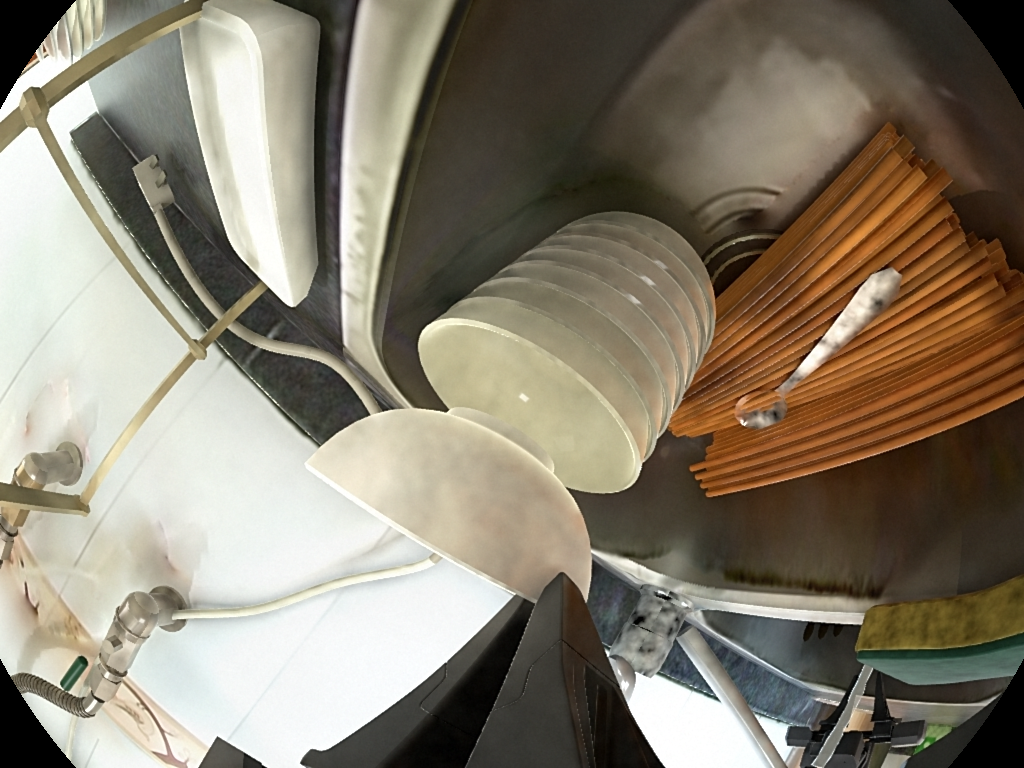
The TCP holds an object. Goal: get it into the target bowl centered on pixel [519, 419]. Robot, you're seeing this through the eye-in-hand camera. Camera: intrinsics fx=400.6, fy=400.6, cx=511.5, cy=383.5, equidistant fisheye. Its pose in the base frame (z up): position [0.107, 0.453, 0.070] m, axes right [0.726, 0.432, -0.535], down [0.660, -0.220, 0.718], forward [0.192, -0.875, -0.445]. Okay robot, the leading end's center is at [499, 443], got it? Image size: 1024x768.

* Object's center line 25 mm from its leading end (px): [469, 496]
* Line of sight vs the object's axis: 72°
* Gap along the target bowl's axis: 17.8 mm
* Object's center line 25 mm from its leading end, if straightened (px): [464, 492]
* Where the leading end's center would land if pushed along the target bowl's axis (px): [522, 411]
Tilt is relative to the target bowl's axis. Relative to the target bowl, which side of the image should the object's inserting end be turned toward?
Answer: Right
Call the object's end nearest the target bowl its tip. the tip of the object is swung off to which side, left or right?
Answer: left
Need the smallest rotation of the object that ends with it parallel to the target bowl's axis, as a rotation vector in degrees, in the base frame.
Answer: [1, -5, 0]
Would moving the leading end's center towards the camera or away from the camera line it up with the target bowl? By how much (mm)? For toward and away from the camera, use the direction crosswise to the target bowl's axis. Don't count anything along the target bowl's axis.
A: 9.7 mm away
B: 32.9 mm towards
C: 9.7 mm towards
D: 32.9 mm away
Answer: A
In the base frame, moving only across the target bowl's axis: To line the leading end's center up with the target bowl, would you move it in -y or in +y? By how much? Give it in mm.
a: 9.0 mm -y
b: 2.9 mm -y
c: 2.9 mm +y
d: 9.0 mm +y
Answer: a
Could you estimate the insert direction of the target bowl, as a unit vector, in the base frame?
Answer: [0.00, 0.00, -1.00]
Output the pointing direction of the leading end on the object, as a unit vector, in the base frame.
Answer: [-0.09, -0.02, -1.00]
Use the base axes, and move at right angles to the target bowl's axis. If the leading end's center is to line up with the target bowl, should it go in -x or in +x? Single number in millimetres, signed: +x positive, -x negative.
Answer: 3.7
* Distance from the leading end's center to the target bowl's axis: 9.7 mm
